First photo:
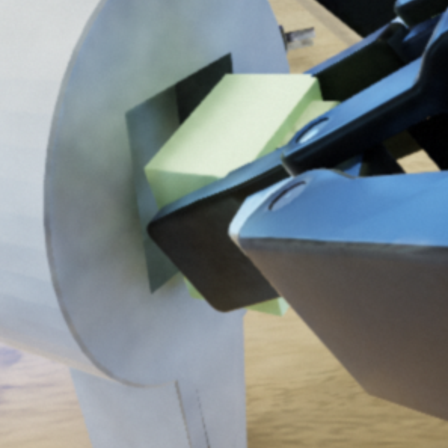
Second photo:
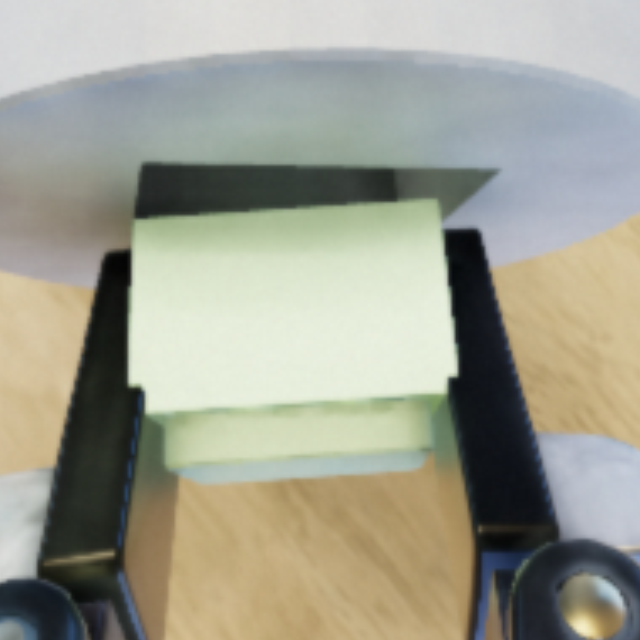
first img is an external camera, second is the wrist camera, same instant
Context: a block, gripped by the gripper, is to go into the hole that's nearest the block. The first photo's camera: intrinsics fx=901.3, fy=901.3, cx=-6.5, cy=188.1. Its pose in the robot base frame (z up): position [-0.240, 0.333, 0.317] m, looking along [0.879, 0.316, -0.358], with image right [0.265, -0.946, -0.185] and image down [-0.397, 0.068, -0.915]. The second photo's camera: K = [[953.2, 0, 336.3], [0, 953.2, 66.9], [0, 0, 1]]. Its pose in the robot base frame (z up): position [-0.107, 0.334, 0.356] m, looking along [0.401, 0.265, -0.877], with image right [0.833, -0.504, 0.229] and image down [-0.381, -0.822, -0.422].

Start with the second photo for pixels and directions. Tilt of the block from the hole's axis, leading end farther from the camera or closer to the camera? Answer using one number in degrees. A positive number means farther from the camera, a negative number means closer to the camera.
2

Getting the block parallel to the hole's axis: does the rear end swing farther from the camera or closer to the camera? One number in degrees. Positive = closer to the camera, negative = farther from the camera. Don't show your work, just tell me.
-2

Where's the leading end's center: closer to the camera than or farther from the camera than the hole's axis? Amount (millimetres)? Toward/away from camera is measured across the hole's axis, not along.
farther, 3.1 mm

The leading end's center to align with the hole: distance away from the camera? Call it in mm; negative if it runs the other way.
-3.1

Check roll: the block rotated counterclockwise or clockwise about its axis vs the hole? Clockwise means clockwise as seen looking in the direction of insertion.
counterclockwise

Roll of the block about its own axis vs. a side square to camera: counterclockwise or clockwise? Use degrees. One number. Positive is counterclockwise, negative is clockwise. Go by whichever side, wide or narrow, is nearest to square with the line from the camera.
3

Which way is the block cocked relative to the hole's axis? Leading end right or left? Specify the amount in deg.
0 deg
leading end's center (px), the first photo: (208, 185)
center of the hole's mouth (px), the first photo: (192, 169)
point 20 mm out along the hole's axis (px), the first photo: (288, 181)
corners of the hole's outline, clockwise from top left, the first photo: (124, 112), (231, 51), (246, 216), (150, 294)
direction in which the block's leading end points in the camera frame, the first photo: [-0.71, -0.09, 0.70]
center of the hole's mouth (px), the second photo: (295, 218)
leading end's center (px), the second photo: (295, 250)
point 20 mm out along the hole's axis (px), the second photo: (303, 398)
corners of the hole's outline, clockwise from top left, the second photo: (141, 162), (503, 169), (402, 256), (127, 258)
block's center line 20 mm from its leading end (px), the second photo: (303, 430)
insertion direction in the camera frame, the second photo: [-0.06, -0.91, 0.42]
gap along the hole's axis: 3.0 mm
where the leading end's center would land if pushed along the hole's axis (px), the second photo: (294, 225)
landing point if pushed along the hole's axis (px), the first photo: (195, 183)
